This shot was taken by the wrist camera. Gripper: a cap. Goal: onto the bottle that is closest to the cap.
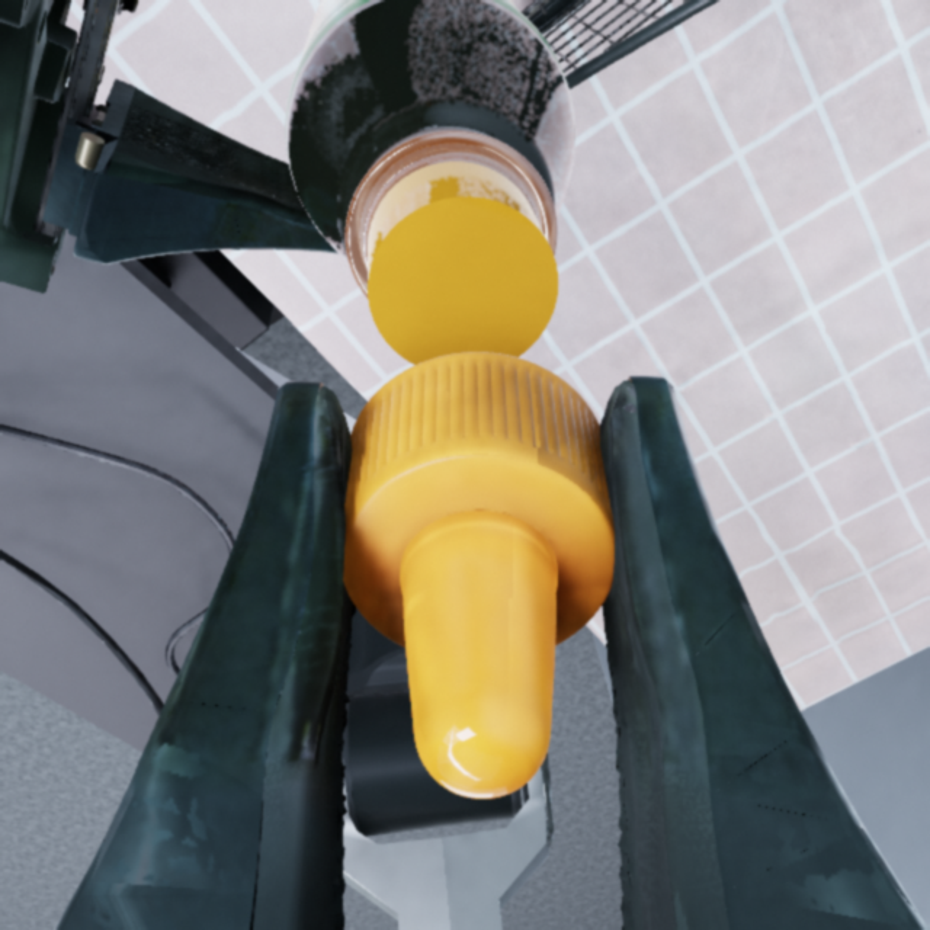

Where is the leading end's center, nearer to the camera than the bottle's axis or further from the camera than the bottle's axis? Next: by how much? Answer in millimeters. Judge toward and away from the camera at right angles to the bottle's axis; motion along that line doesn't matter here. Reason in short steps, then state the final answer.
Leading end at x=476, y=464, bottle at x=464, y=291
Gap along the axis ≈ 19.4 mm
Pushed straight on, it lands at x=463, y=388
Its miss has a component of 94.1 px further from the camera
Scale that way ≈ 6.59 px/mm
Offset = 94.1 / 6.59 = 14.3 mm
Answer: further, 14.3 mm
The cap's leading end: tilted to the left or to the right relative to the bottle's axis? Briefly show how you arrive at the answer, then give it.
Leading end at x=476, y=464
30 mm back along its center line: x=478, y=639
If it were straight, that would be at x=506, y=638
The difference has a component of 27.2 px to the left
At about 10.38 px/mm, that's 27.2 / 10.38 = 2.6 mm
Its rear end leans asin(2.6 / 30) = 5° that way, so its leading end points to the right
Answer: right
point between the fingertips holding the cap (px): x=475, y=415
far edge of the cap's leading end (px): x=495, y=562
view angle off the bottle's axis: 24°
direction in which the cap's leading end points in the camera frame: [0.00, -0.56, 0.83]
